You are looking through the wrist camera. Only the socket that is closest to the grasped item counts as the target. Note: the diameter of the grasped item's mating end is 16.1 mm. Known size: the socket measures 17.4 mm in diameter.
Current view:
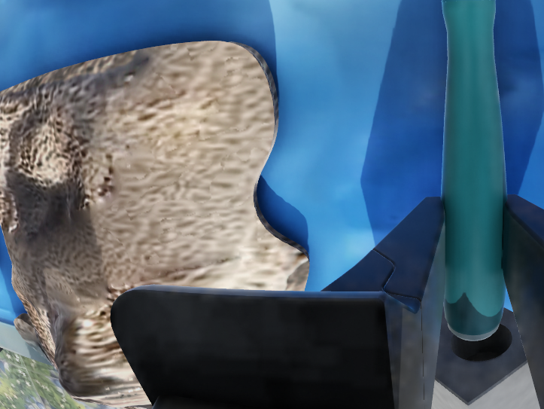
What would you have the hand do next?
Swing the grasped item's rear end 7 deg left, pivoting on its leading end. Move the grasped item 1.7 mm right and 3.6 mm away from the camera. Then guide it straight in.
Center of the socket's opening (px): (481, 340)
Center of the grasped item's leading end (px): (473, 328)
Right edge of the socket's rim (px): (511, 335)
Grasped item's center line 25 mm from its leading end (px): (474, 247)
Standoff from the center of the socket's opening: 7.5 mm
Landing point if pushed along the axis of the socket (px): (476, 349)
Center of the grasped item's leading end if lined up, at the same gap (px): (478, 319)
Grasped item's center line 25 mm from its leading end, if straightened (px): (461, 247)
